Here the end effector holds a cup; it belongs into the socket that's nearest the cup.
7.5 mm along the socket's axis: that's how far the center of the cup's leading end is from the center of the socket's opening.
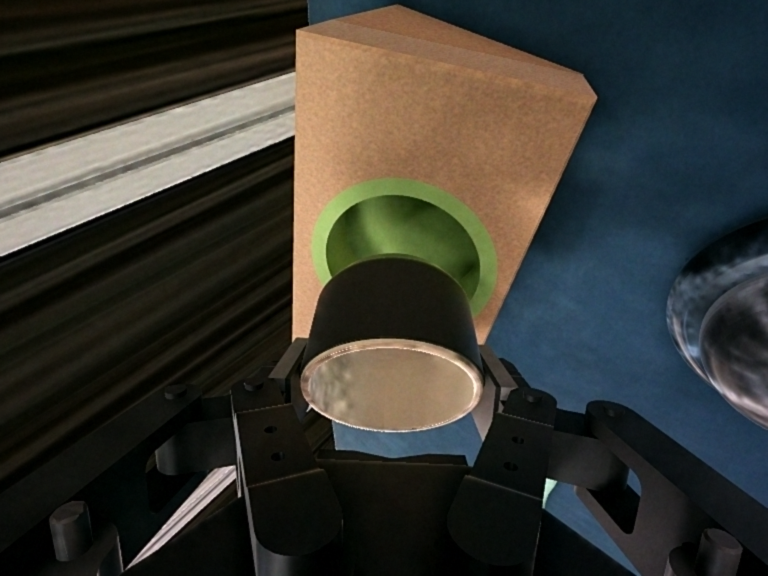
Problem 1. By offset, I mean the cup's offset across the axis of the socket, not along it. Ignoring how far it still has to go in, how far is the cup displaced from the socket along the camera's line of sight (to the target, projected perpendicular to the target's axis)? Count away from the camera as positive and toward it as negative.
+8.8 mm

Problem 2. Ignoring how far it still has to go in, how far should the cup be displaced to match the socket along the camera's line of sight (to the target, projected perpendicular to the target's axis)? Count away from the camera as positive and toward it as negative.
-8.8 mm

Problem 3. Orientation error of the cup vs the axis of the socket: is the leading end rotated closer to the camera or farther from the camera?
closer

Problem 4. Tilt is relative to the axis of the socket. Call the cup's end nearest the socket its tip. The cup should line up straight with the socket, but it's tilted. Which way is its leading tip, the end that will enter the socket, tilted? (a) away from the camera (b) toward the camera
b

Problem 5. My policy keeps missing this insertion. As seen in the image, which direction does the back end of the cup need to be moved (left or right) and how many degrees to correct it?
Left, 14 degrees

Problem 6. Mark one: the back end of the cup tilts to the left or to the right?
right

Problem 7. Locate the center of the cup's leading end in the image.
[393, 297]

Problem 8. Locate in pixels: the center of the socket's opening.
[400, 267]

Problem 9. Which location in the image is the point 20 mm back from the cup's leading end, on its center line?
[392, 339]

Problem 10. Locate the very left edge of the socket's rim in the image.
[326, 241]

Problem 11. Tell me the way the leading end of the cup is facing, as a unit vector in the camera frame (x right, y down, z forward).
[0.03, -0.74, 0.67]

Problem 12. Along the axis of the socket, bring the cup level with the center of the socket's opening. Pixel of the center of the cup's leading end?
[397, 285]

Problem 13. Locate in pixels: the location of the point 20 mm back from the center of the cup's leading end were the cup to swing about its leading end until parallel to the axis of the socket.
[380, 332]
